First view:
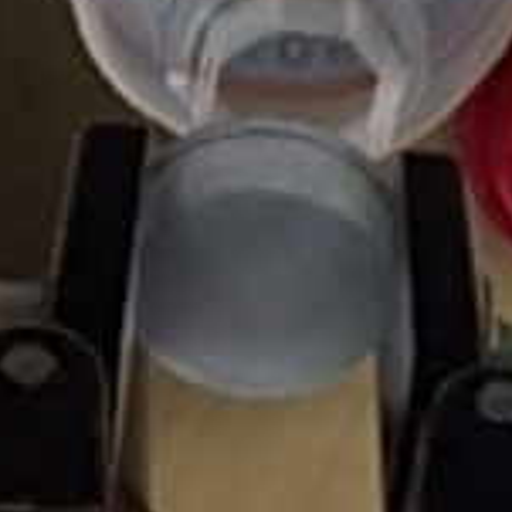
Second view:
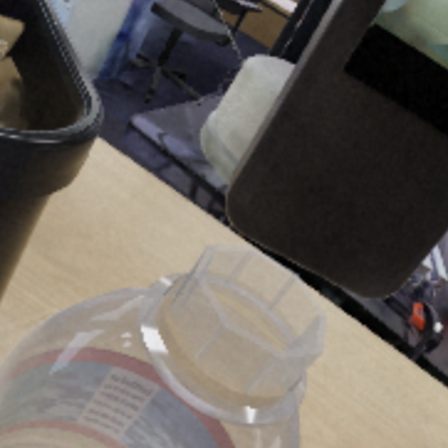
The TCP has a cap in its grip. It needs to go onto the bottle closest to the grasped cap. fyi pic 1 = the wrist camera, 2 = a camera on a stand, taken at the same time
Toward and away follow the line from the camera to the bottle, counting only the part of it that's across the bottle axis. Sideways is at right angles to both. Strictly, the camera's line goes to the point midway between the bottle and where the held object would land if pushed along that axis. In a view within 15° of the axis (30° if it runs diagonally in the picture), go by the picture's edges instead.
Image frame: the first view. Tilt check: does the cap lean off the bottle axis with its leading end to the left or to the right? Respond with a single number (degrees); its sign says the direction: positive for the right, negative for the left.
1
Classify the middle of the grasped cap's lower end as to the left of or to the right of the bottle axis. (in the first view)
left
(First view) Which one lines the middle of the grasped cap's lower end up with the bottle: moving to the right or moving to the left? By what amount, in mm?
4 mm right
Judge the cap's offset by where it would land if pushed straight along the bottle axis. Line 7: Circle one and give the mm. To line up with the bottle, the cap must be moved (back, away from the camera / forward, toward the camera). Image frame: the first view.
Forward, toward the camera, 5 mm
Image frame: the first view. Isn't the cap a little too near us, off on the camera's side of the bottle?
No
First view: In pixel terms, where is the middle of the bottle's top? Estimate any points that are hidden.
(297, 107)
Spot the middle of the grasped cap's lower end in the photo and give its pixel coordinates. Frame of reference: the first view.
(262, 229)
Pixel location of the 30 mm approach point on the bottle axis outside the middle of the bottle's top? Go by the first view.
(297, 261)
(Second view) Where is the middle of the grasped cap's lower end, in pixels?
(293, 183)
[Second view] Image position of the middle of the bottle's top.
(265, 296)
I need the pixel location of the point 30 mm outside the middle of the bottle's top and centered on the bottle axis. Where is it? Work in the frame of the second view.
(388, 133)
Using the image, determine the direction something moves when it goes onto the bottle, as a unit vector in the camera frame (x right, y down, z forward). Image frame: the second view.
[-0.43, 0.74, 0.52]
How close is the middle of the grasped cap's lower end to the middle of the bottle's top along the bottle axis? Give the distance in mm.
16 mm
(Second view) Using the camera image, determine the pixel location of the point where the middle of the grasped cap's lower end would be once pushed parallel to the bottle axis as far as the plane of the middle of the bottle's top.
(233, 267)
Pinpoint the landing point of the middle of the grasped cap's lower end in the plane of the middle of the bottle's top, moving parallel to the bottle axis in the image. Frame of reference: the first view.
(265, 148)
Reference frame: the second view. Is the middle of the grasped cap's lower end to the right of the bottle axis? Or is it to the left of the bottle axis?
left
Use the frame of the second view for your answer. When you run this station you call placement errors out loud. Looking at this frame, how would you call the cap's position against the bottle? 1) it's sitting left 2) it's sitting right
1
